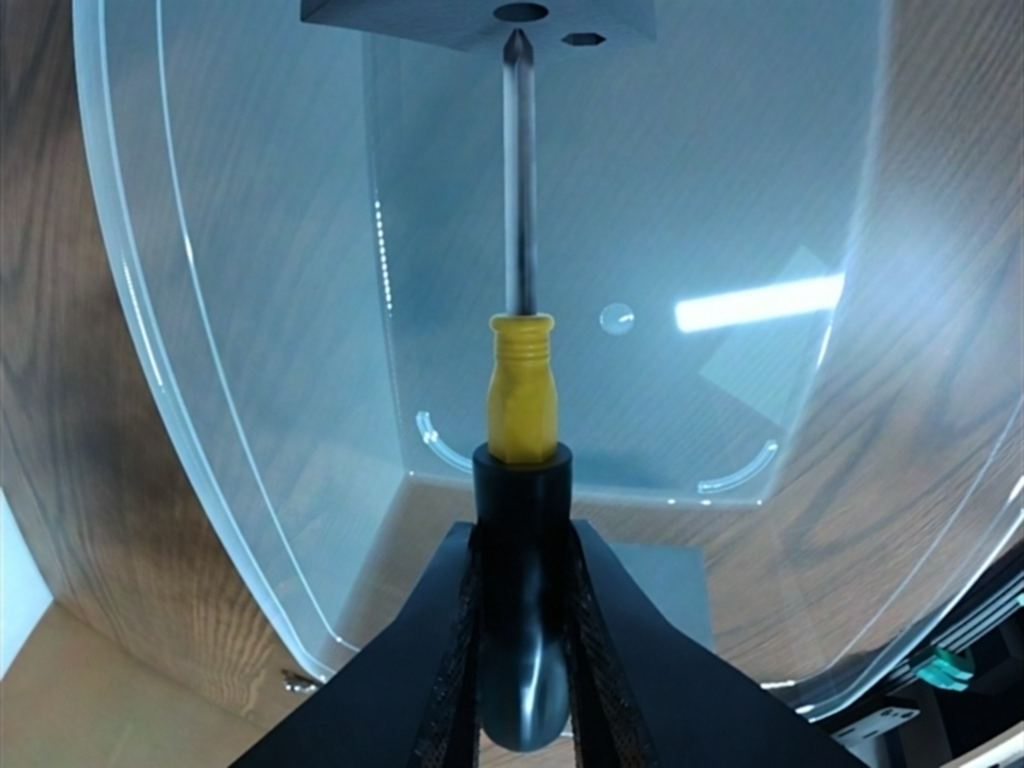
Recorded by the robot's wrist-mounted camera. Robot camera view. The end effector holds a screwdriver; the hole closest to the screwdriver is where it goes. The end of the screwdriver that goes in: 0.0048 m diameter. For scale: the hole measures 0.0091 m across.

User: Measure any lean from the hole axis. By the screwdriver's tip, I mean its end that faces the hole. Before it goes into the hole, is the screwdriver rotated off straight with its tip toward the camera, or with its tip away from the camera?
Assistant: It's rotated with its tip away from the camera.

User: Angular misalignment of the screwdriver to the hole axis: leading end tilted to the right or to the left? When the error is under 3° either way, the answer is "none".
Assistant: none

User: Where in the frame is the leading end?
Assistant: [518, 28]

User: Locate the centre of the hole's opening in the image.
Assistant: [520, 12]

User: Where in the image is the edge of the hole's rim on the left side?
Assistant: [492, 13]

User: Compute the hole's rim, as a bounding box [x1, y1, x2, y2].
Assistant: [492, 2, 548, 22]

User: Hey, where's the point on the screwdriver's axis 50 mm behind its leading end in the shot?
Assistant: [522, 325]

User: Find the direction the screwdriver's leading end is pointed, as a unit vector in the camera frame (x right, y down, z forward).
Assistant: [-0.01, -0.97, -0.23]

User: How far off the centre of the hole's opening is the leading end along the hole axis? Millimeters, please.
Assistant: 3 mm

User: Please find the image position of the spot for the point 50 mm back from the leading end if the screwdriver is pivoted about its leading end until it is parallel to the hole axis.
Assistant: [526, 321]

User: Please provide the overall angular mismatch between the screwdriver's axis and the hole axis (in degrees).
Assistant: 5°
